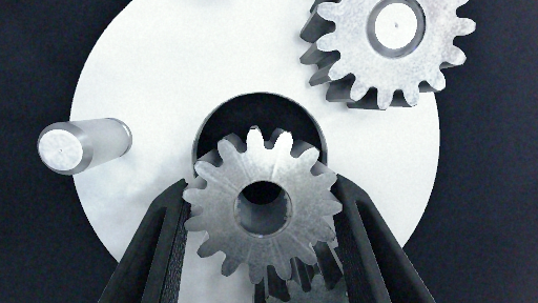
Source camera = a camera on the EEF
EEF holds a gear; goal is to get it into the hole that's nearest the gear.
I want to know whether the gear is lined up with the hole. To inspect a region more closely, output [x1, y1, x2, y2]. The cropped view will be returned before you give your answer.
[120, 3, 420, 303]
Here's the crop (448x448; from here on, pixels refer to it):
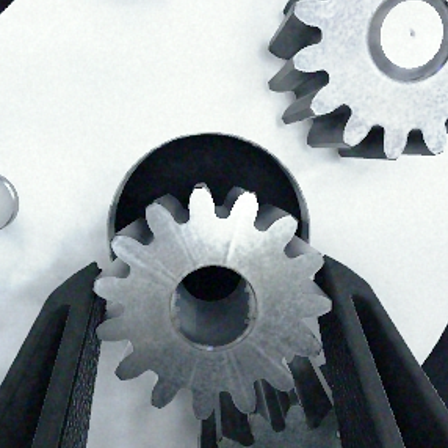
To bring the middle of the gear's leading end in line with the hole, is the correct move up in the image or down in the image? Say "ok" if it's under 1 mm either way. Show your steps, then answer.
Leading end at (210, 271), hole at (209, 236)
Gap along the axis ≈ 4.4 mm
Pushed straight in, it lands at (210, 265)
Its miss has a component of 29.2 px down in the image
Scale that way ≈ 3.88 px/mm
Offset = 29.2 / 3.88 = 7.5 mm
=> up
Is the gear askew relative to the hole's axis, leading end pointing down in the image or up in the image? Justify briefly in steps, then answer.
Leading end at (210, 271)
20 mm back along its center line: (212, 296)
If it were straight, that would be at (213, 303)
The difference has a component of 6.3 px up in the image
At about 4.97 px/mm, that's 6.3 / 4.97 = 1.3 mm
Its back end leans asin(1.3 / 20) = 4° that way, so its leading end points down in the image
=> down
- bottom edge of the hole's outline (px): (210, 331)
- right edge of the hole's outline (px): (309, 235)
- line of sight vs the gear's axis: 14 deg
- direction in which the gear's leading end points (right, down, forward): [-0.04, -0.12, 0.99]
